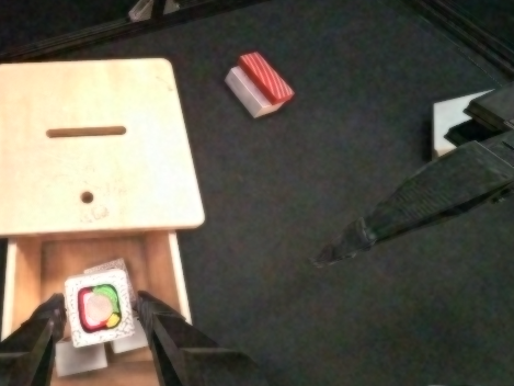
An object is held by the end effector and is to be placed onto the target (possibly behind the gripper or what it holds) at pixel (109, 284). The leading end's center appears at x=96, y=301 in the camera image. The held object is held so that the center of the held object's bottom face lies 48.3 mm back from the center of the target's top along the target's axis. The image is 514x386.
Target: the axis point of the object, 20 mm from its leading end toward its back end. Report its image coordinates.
x=99, y=306
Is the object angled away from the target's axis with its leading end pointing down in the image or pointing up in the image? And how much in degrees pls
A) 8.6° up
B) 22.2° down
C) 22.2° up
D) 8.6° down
A
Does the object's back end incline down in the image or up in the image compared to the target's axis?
down
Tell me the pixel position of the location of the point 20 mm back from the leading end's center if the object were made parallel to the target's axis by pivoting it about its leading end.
x=97, y=301
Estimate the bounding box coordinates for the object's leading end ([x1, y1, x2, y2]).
[65, 267, 129, 337]
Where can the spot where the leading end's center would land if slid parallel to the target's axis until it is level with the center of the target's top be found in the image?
x=96, y=300
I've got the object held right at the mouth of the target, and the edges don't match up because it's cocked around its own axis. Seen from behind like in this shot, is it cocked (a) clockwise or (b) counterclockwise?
a
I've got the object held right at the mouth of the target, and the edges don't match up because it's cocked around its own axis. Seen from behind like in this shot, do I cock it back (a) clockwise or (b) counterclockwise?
b
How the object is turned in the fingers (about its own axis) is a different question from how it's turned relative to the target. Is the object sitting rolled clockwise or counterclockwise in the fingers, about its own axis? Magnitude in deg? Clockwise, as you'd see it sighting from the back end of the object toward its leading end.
counterclockwise, 6.4°
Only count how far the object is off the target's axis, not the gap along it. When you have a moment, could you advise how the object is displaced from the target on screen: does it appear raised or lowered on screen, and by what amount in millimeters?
Lowered, 12.7 mm
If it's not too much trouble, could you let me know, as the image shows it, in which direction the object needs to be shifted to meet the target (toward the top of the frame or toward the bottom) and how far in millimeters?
Toward the top of the frame, 12.7 mm
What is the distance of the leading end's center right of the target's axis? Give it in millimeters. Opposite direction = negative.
-11.5
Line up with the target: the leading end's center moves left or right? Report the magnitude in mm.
right, 11.5 mm
